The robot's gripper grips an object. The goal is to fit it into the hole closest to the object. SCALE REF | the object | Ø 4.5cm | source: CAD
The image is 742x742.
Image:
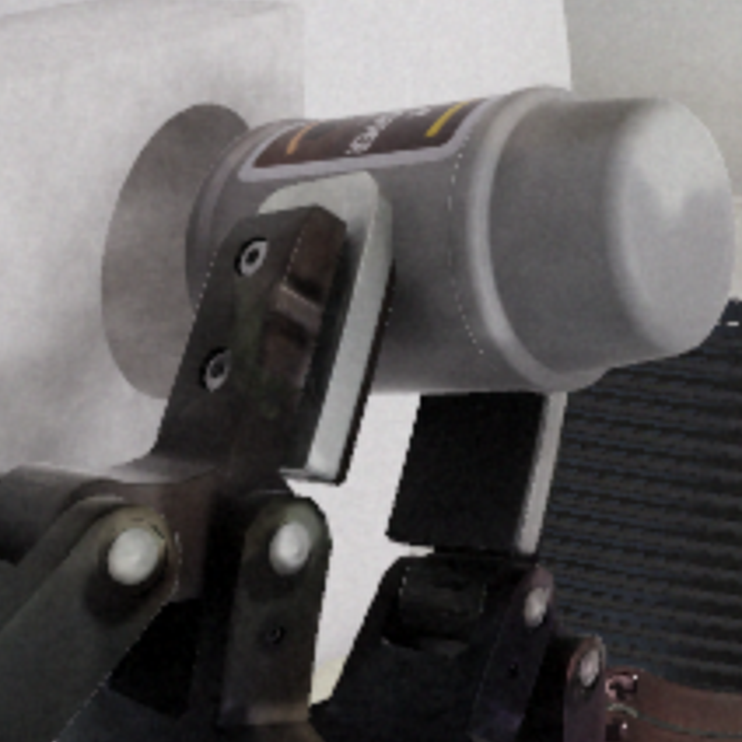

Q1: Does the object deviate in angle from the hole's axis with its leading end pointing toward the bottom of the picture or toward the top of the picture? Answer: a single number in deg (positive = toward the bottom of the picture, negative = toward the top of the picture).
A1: 8

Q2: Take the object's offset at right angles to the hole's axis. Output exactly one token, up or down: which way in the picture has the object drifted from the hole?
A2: up

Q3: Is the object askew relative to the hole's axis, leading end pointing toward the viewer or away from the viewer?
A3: Away

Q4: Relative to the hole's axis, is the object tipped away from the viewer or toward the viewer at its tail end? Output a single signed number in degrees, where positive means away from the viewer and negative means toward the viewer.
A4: -25
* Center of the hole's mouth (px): [196, 253]
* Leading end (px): [298, 259]
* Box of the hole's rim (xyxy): [100, 103, 270, 398]
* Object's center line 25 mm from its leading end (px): [414, 255]
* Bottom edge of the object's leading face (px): [283, 399]
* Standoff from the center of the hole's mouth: 18 mm
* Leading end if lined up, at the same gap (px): [290, 273]
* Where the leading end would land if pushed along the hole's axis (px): [205, 241]
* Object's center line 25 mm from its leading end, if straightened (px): [448, 286]
